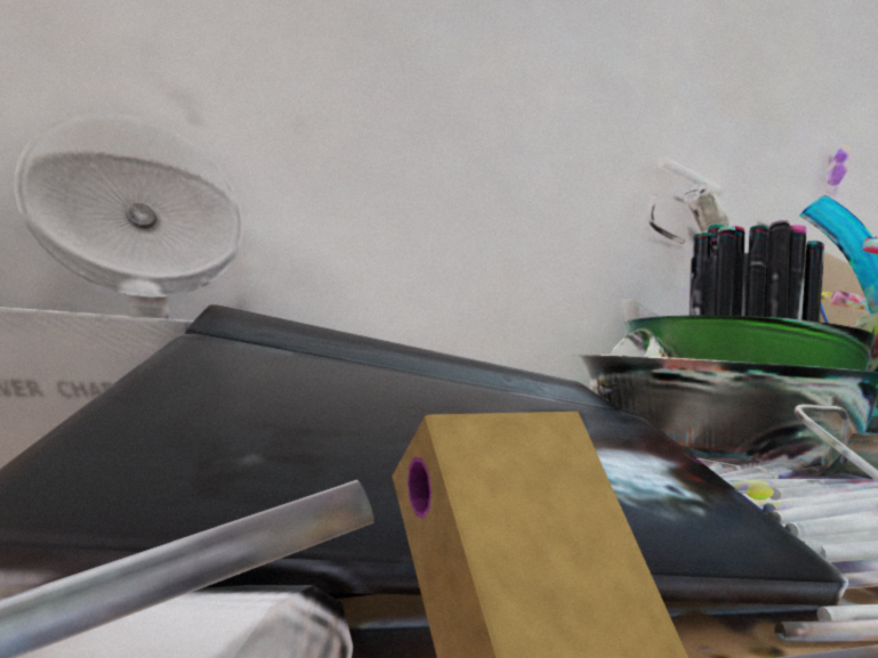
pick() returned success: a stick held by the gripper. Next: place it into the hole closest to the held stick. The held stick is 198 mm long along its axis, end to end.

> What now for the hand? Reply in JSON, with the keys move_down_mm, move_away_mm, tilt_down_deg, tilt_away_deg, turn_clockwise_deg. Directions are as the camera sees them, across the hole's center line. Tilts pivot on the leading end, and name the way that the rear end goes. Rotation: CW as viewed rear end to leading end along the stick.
{"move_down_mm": -1.2, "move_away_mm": -5.1, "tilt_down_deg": -14, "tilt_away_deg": -7, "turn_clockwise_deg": 0}
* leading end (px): (365, 501)
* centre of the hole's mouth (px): (418, 487)
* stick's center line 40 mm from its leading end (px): (34, 619)
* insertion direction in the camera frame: [0.83, -0.04, 0.56]
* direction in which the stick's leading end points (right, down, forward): [0.84, -0.29, 0.46]
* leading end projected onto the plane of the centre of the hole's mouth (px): (407, 496)
